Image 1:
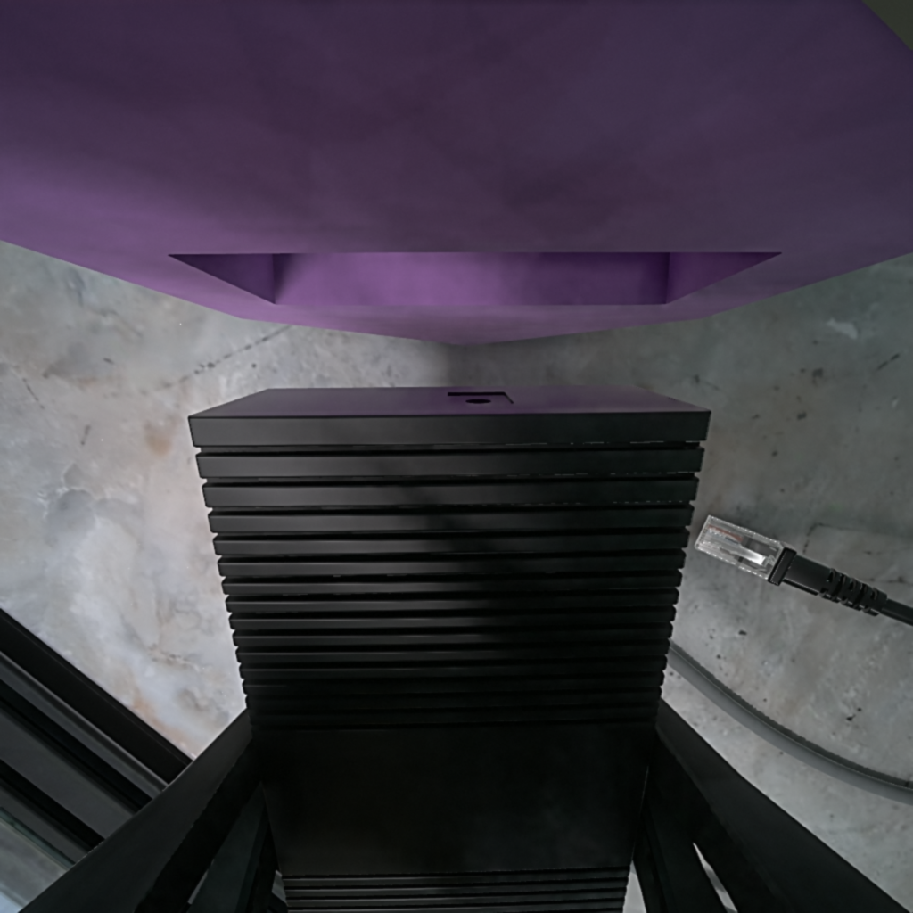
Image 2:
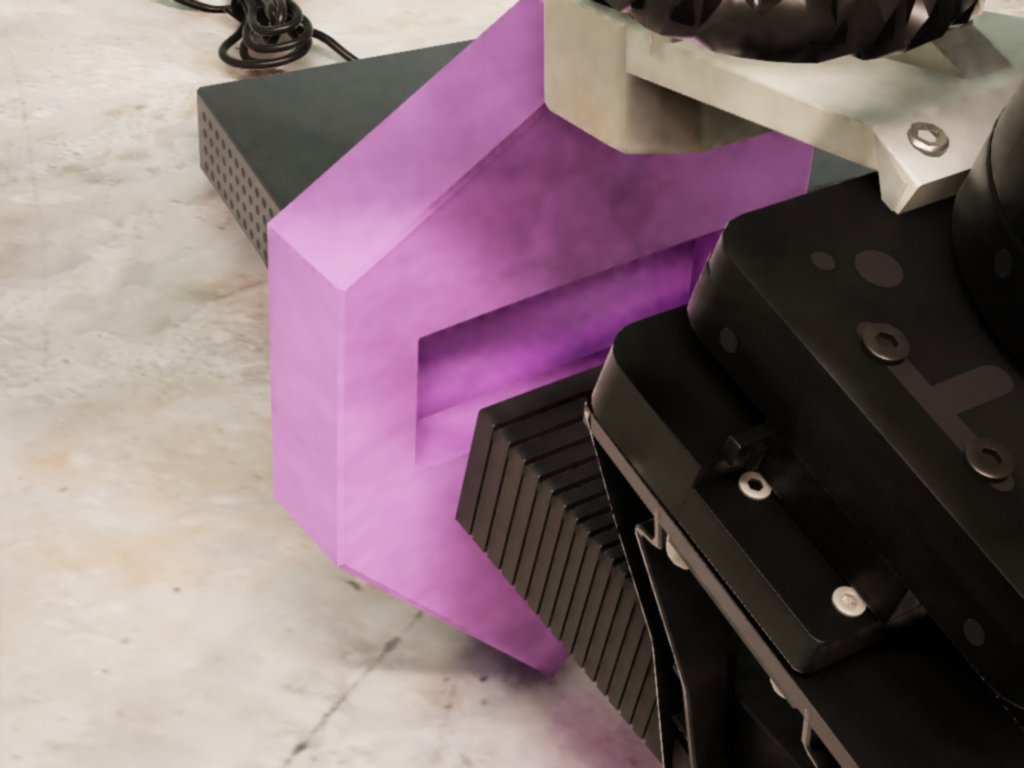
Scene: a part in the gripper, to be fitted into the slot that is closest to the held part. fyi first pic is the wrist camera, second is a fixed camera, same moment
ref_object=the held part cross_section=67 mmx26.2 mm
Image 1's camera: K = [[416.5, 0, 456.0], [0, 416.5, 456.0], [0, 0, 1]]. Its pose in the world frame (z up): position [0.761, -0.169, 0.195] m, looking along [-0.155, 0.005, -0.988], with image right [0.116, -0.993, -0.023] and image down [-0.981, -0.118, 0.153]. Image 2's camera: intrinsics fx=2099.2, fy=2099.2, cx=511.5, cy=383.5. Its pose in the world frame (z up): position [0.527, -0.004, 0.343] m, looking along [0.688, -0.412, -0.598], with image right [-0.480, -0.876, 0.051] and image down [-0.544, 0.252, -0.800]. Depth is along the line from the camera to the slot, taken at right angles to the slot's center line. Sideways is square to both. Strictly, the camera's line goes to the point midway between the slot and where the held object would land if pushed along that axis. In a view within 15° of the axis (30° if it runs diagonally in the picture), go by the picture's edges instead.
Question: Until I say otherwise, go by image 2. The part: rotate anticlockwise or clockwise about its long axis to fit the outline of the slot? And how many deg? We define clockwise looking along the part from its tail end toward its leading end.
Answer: 2° anticlockwise
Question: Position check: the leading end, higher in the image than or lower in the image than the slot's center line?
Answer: lower
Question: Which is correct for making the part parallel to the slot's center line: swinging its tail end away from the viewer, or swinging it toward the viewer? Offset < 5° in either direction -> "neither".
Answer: toward
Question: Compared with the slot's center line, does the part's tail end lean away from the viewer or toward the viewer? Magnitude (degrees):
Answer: 7° away
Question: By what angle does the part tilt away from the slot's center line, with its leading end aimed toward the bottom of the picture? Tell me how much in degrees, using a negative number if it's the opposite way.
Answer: -5
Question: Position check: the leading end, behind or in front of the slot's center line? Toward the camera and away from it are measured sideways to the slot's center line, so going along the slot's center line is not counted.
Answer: in front
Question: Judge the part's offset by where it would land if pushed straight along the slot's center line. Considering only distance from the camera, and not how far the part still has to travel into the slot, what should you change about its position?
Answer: Move it farther from the camera
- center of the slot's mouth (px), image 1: (469, 285)
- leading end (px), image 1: (451, 397)
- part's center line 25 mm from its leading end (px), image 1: (453, 541)
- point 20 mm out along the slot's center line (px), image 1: (468, 422)
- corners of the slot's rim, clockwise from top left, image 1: (163, 253), (787, 251), (664, 305), (277, 305)
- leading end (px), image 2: (628, 403)
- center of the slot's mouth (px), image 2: (583, 343)
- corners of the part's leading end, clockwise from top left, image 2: (479, 407), (793, 294), (757, 400), (454, 518)
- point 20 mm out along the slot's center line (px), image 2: (654, 403)
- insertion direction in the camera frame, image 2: [-0.58, -0.51, 0.64]
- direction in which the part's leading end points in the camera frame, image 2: [-0.57, -0.62, 0.54]
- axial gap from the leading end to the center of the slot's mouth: 16.3 mm
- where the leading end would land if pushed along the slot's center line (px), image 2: (571, 355)
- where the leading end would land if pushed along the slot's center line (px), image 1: (451, 287)
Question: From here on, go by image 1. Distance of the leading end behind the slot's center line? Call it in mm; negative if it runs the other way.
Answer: 1.5
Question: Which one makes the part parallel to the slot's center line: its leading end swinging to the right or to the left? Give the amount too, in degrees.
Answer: 1° right
